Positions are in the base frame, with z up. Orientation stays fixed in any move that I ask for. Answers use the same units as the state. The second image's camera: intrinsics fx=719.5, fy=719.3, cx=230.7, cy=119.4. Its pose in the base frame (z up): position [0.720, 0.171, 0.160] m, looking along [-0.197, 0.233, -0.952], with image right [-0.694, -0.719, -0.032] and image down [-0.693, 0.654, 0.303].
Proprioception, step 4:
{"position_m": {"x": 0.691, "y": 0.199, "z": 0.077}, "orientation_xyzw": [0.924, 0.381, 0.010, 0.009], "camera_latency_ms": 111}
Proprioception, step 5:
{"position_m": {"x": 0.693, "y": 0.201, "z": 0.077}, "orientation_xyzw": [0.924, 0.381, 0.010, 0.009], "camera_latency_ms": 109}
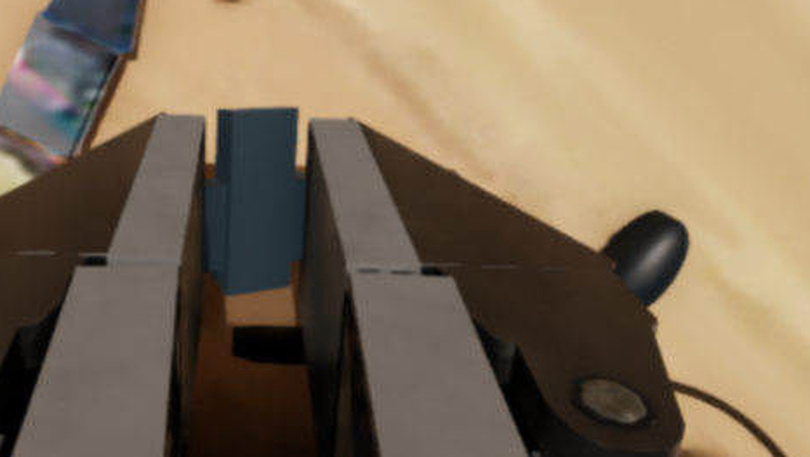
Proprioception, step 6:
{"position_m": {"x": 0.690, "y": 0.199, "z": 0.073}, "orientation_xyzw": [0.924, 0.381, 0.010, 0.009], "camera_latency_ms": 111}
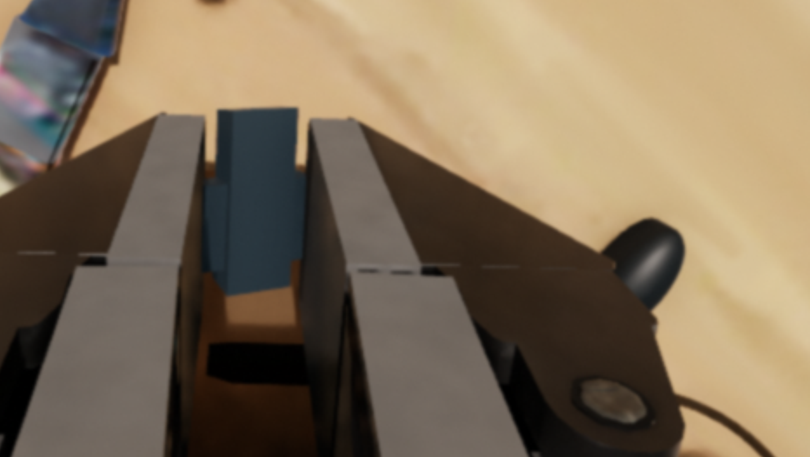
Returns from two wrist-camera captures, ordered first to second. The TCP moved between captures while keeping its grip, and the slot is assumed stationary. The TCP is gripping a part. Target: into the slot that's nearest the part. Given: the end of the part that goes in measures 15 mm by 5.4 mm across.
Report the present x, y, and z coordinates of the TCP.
{"x": 0.690, "y": 0.199, "z": 0.073}
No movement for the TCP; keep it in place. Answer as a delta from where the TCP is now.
{"x": 0.000, "y": 0.000, "z": 0.000}
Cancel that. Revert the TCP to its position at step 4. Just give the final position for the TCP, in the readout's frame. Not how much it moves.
{"x": 0.691, "y": 0.199, "z": 0.077}
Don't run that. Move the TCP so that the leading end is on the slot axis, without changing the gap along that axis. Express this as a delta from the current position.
{"x": -0.003, "y": -0.003, "z": -0.002}
